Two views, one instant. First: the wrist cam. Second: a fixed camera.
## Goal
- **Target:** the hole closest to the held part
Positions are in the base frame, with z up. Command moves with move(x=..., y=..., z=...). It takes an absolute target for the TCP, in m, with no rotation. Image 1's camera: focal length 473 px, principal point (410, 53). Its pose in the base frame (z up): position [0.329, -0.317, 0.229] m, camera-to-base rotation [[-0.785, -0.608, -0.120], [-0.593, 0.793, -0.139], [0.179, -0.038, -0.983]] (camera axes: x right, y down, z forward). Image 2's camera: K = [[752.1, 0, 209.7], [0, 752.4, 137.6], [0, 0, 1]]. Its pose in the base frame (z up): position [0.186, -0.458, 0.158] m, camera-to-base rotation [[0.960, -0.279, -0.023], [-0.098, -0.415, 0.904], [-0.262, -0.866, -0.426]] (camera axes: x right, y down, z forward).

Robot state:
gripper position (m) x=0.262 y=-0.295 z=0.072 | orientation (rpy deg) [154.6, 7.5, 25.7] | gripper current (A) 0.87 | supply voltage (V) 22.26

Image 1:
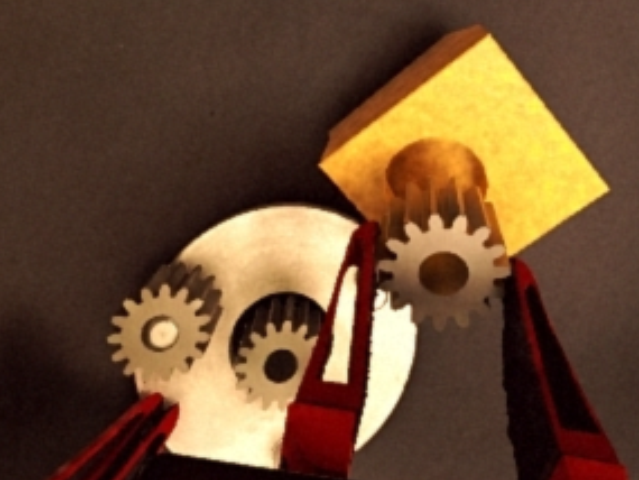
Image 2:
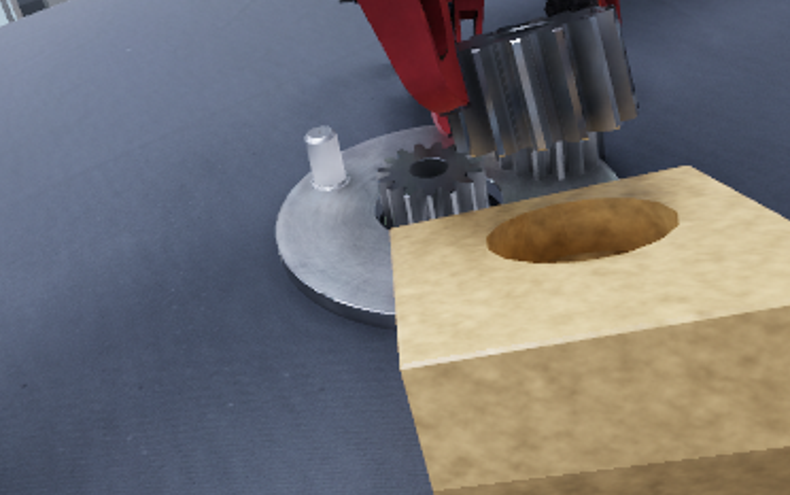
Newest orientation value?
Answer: [154.6, 7.5, 25.7]
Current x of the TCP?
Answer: 0.262
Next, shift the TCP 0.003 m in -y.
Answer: move(x=0.262, y=-0.298, z=0.072)
